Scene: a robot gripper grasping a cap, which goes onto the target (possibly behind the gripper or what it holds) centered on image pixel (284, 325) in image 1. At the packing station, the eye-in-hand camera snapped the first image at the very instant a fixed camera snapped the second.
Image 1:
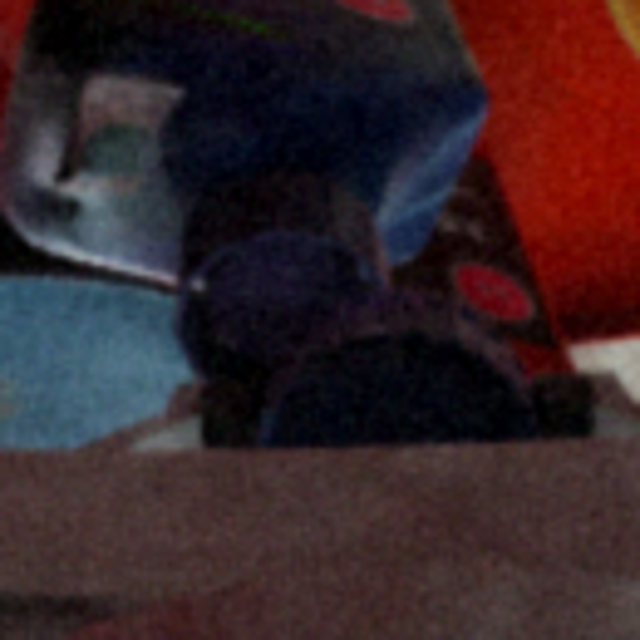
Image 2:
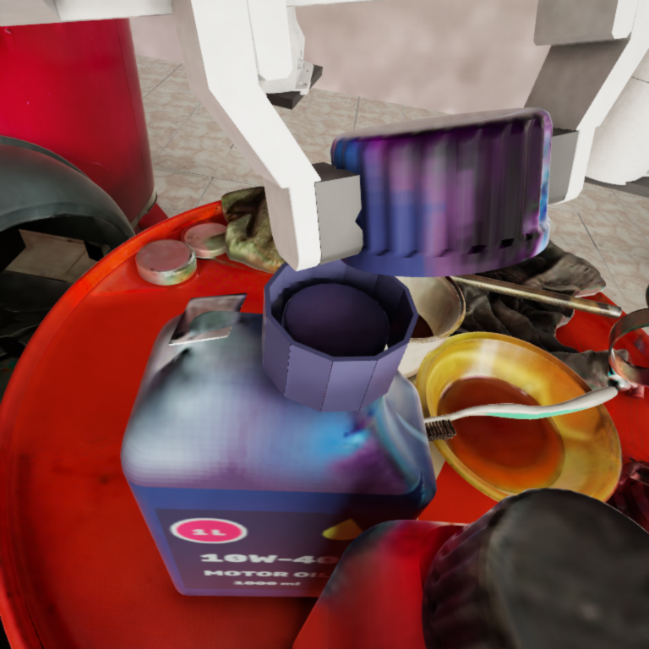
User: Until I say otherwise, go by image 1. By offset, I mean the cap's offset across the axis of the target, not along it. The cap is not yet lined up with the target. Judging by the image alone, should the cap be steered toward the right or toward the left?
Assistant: Toward the left

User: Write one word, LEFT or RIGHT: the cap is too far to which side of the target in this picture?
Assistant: RIGHT

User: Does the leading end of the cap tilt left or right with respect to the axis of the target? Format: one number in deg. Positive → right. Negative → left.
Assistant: 4

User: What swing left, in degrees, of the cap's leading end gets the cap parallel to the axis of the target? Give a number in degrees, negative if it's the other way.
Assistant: 4

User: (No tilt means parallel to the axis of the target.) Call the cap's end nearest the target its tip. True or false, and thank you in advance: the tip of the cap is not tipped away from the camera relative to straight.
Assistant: False

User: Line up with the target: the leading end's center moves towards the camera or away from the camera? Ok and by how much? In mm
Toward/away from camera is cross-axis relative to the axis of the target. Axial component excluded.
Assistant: 7.6 mm towards

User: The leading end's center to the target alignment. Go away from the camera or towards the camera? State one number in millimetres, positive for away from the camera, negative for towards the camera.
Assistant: -7.6
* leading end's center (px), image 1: [397, 421]
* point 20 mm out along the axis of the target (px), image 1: [289, 395]
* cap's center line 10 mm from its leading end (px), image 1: [398, 439]
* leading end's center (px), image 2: [436, 240]
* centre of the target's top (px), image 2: [341, 300]
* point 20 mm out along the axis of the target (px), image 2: [355, 240]
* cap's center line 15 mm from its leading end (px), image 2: [435, 176]
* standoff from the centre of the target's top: 21.8 mm
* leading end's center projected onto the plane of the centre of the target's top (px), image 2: [411, 304]
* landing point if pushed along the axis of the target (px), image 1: [384, 344]

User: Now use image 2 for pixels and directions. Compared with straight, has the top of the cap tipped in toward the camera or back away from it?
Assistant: It has tipped 16 degrees back away from the camera.
